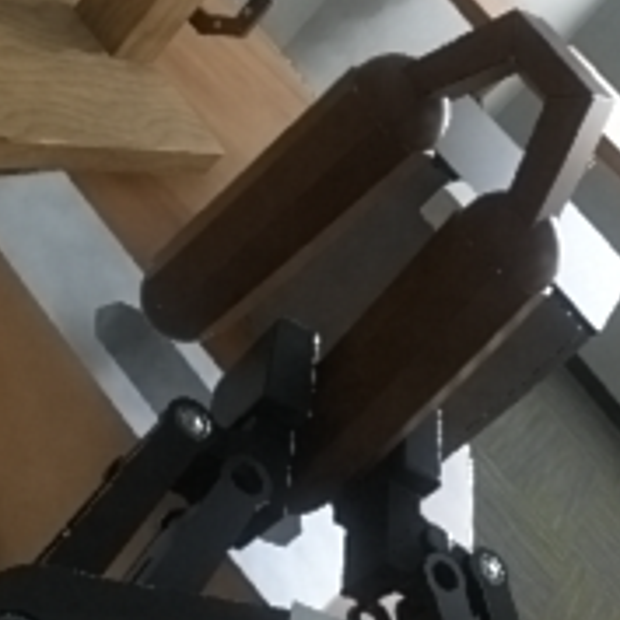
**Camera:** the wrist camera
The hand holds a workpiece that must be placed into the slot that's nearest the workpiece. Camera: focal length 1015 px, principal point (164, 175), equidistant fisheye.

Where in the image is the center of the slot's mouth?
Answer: (199, 420)
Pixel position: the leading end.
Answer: (211, 405)
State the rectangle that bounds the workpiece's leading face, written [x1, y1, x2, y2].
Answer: [138, 302, 286, 515]
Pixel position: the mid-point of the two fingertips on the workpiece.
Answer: (327, 398)
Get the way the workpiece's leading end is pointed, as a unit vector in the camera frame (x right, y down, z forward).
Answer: [-0.55, 0.67, 0.50]
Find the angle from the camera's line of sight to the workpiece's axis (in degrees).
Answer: 52°
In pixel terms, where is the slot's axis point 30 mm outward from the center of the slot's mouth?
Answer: (317, 309)
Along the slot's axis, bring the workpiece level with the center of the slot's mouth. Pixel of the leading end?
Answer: (197, 418)
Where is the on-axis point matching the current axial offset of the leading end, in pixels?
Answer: (212, 408)
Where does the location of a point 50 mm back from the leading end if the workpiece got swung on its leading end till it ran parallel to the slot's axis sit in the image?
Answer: (422, 202)
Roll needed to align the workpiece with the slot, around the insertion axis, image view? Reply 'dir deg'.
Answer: ccw 9
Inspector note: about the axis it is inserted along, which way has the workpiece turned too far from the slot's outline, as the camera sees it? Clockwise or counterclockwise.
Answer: clockwise
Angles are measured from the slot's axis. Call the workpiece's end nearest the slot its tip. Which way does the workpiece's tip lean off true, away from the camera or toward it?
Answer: Away
